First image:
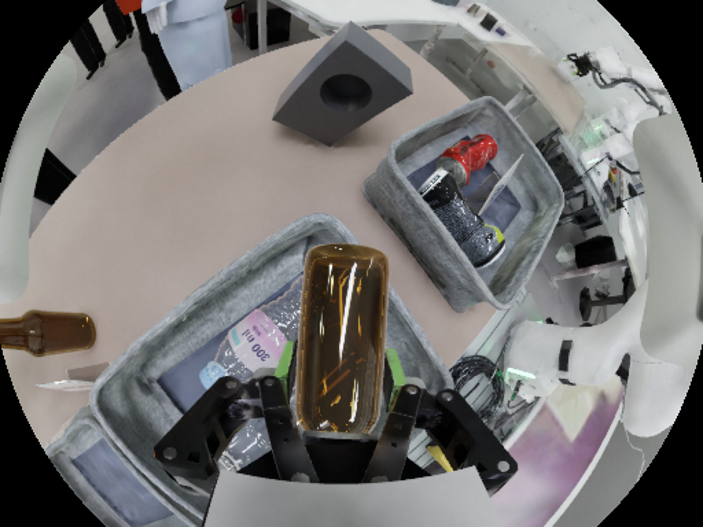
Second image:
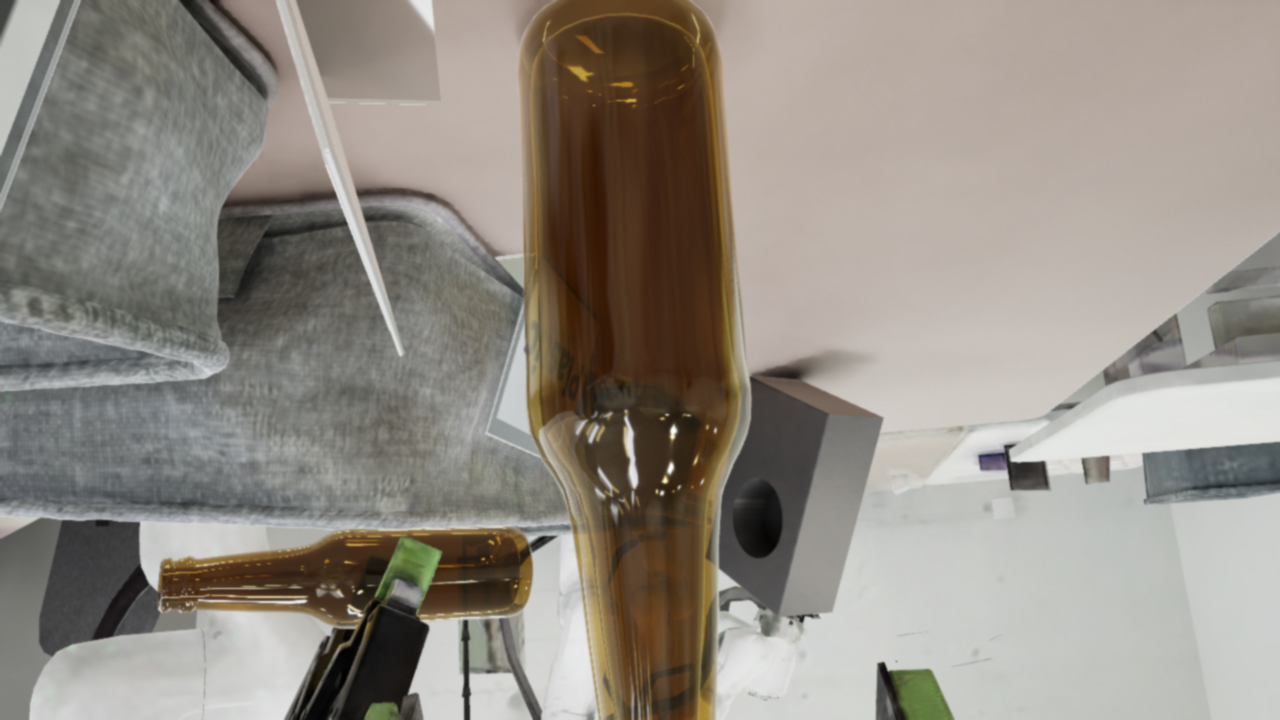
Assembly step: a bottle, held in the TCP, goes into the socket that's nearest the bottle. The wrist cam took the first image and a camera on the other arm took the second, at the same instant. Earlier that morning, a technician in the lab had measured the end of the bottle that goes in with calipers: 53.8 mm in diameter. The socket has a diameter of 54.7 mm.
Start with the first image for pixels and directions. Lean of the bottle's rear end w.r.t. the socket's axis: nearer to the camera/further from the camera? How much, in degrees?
0 degrees
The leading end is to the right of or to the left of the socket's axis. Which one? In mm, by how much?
15.2 mm right
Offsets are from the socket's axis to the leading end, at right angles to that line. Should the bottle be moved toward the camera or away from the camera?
away from the camera
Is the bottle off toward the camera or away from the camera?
toward the camera
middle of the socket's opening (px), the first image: (345, 94)
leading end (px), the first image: (348, 252)
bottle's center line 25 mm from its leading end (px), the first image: (345, 292)
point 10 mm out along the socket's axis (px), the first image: (344, 100)
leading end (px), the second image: (518, 570)
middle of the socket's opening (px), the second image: (756, 517)
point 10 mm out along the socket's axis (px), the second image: (745, 518)
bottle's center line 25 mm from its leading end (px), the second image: (478, 572)
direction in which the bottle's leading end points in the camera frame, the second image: [0.86, 0.08, 0.51]
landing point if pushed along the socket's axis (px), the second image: (749, 559)
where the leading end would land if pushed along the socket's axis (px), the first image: (363, 76)
